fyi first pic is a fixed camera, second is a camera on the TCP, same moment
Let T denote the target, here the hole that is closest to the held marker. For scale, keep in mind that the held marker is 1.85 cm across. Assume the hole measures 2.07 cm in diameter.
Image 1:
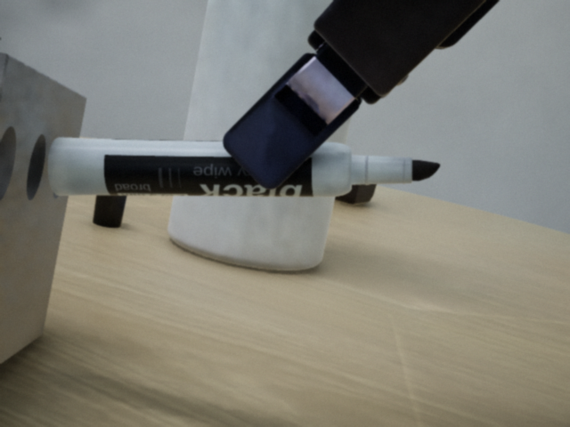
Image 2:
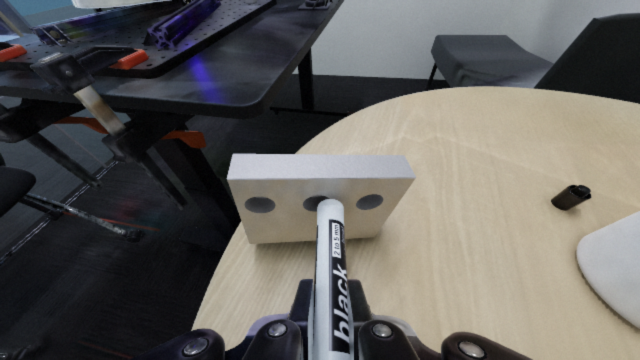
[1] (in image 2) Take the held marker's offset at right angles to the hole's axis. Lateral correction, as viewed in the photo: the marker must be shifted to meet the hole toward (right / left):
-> Left

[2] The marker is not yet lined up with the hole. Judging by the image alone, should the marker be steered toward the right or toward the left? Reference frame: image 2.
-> Toward the left

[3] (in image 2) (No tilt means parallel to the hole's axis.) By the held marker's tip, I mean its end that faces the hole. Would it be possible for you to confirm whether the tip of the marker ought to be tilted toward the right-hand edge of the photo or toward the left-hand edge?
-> It ought to be tilted toward the left-hand edge.

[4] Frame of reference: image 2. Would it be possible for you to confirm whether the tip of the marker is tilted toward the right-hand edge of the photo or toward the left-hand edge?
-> It is tilted toward the right-hand edge.

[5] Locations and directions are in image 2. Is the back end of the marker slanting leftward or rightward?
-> It slants leftward.

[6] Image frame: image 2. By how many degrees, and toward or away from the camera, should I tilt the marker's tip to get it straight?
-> 11.7 degrees, toward the camera.

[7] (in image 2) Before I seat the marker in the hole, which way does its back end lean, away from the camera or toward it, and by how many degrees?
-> Toward the camera, by 11.7 degrees.
